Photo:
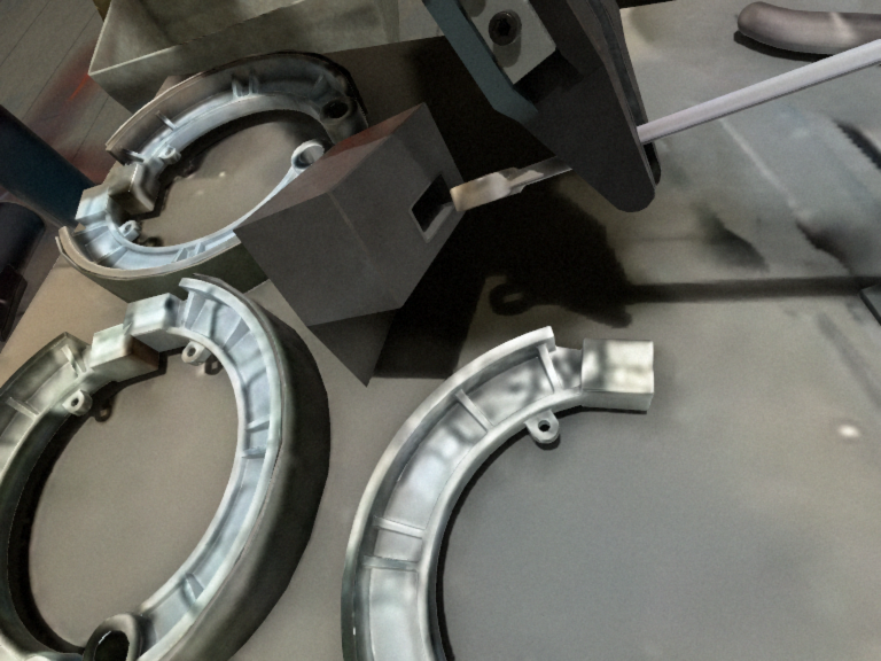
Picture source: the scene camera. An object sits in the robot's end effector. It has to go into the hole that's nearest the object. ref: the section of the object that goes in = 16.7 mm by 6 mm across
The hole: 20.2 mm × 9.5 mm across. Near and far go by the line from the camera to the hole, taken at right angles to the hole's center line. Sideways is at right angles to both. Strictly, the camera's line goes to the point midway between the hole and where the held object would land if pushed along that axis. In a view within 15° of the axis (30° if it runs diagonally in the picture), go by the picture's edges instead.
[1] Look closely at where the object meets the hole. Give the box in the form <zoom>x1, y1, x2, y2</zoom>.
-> <zoom>350, 0, 720, 370</zoom>
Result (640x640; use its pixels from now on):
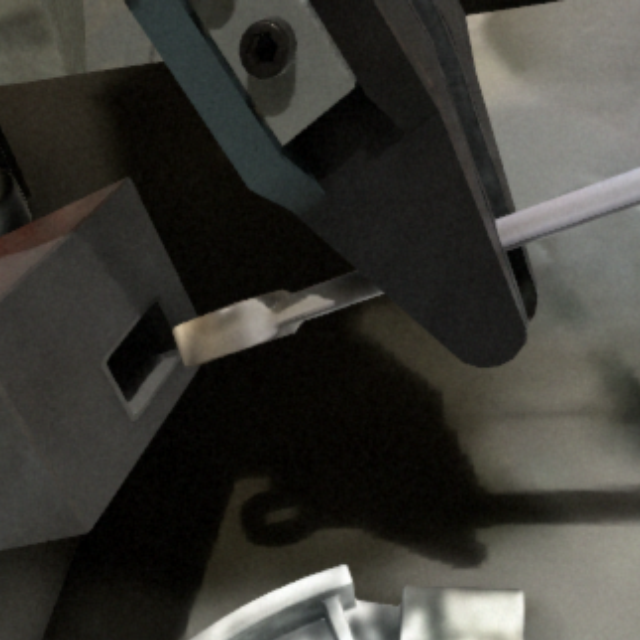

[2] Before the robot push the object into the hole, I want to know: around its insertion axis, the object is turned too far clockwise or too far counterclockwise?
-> Too far clockwise

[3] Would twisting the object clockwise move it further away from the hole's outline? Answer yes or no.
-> Yes

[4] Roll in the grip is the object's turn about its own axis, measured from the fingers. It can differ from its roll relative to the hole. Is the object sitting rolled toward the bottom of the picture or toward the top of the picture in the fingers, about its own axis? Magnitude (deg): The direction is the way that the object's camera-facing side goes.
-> 16° up

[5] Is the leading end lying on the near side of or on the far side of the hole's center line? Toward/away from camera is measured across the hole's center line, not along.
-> near side

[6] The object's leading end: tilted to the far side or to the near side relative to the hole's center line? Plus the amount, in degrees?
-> 1° to the far side

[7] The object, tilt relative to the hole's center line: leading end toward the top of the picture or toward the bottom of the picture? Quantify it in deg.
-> 1° down
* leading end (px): (186, 346)
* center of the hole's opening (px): (146, 356)
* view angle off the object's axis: 60°
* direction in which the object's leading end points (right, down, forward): [-0.80, 0.14, 0.58]
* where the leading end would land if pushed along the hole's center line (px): (139, 362)
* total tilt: 2°
